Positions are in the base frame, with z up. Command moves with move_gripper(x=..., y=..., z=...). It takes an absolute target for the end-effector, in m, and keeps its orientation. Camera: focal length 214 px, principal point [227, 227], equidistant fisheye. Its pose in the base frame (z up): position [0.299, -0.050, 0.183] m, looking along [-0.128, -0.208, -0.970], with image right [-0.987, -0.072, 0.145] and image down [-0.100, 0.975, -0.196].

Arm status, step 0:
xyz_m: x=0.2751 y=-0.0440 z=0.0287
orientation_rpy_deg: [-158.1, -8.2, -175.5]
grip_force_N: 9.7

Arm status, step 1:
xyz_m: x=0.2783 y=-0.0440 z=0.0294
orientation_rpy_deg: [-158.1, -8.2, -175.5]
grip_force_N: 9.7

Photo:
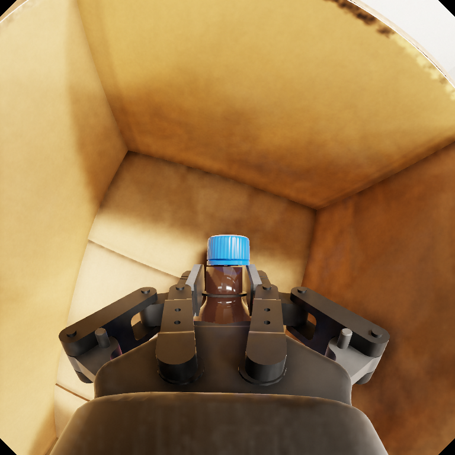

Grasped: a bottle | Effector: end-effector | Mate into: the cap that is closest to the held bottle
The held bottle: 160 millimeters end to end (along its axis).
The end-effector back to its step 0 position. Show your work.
Now at x=0.2783 y=-0.0440 z=0.0294
Move by x=-0.0032 y=0.0000 z=-0.0007
x: 0.2783 - 0.0032 = 0.2751
y: -0.0440 + 0.0000 = -0.0440
z: 0.0294 - 0.0007 = 0.0287
So: move_gripper(x=0.2751, y=-0.0440, z=0.0287)
